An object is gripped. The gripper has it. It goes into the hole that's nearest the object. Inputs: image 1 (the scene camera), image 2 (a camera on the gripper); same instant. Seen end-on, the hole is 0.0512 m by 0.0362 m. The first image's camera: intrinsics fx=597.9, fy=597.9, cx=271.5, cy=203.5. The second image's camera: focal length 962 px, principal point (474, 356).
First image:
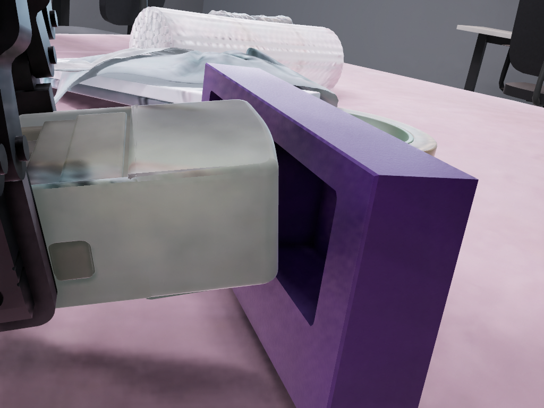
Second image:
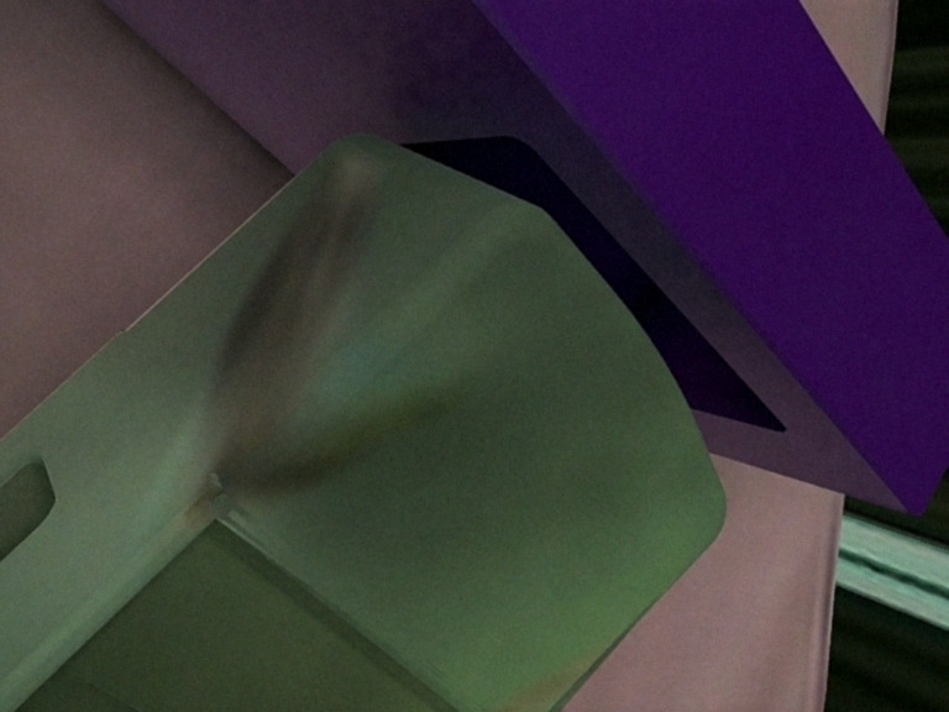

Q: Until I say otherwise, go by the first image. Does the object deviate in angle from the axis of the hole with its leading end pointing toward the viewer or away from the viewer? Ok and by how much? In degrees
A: 11 degrees toward
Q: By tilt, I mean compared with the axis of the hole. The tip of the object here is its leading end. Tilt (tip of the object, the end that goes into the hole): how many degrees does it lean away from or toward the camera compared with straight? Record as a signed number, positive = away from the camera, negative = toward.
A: -11°
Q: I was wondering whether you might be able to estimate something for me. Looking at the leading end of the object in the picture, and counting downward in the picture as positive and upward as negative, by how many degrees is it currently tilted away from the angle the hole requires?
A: -7°
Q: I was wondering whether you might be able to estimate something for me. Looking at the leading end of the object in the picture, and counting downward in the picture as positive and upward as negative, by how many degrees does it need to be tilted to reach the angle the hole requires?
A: +7°
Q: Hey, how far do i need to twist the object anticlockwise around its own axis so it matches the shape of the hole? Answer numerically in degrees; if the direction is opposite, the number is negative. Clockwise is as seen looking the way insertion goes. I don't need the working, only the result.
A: 8
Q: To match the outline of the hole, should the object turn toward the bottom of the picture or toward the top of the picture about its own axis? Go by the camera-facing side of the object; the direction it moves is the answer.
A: Up
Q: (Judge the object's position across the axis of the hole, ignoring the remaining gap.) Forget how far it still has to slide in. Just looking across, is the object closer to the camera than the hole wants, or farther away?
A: farther away
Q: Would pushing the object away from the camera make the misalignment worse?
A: Yes
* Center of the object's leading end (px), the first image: (270, 183)
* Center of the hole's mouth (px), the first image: (288, 223)
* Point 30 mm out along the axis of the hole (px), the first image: (182, 222)
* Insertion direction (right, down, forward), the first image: [0.94, 0.02, 0.35]
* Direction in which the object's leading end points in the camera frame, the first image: [0.98, -0.09, 0.16]
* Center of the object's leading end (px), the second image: (568, 305)
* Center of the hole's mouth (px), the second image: (566, 289)
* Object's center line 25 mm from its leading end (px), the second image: (397, 472)
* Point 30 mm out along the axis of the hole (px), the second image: (425, 504)
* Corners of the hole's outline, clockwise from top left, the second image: (346, 148), (520, 134), (793, 435), (593, 383)
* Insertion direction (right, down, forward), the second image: [0.54, -0.81, 0.21]
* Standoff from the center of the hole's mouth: 5.0 mm
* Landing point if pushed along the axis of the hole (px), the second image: (592, 267)
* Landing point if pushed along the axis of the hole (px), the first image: (287, 183)
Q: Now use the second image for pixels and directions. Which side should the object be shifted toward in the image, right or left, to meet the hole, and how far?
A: Left, 1.1 mm
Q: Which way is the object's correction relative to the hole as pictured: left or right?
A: Left
